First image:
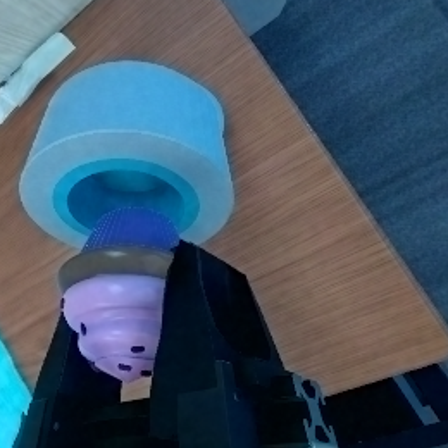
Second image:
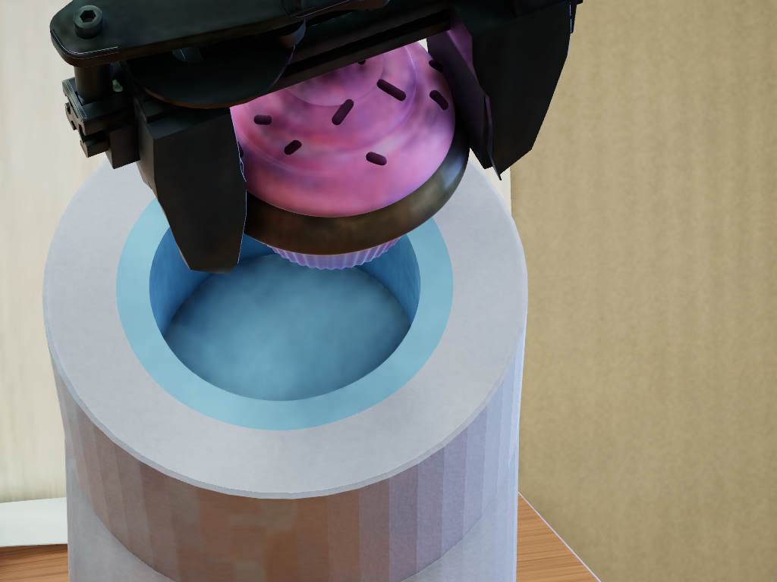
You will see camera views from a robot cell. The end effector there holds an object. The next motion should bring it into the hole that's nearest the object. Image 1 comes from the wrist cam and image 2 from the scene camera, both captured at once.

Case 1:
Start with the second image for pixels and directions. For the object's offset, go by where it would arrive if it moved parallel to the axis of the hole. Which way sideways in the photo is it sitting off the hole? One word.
right

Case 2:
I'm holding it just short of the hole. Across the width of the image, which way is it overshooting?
To the right.

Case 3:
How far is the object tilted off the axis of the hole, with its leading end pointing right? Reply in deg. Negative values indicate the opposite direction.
-1

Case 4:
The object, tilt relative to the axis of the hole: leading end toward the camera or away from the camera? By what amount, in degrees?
1 degree toward

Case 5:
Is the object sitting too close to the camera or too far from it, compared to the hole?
Too far

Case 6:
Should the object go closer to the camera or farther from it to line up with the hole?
Closer

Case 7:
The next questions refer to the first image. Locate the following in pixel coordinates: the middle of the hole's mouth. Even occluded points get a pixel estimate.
(126, 209)

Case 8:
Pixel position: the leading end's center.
(136, 228)

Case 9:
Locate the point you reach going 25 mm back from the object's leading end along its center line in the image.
(132, 292)

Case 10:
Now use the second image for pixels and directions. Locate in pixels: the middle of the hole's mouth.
(285, 283)

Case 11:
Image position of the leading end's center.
(330, 206)

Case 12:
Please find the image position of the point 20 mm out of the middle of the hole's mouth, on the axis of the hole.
(282, 226)

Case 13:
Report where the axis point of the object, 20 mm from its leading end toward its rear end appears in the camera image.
(329, 145)

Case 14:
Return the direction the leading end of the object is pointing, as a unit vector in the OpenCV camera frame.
[-0.01, 0.54, 0.84]

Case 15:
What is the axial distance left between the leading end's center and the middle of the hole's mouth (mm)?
16.1

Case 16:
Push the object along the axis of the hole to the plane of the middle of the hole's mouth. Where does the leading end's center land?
(332, 251)

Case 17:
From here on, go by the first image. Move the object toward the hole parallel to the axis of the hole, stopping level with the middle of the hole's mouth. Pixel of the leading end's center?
(137, 195)
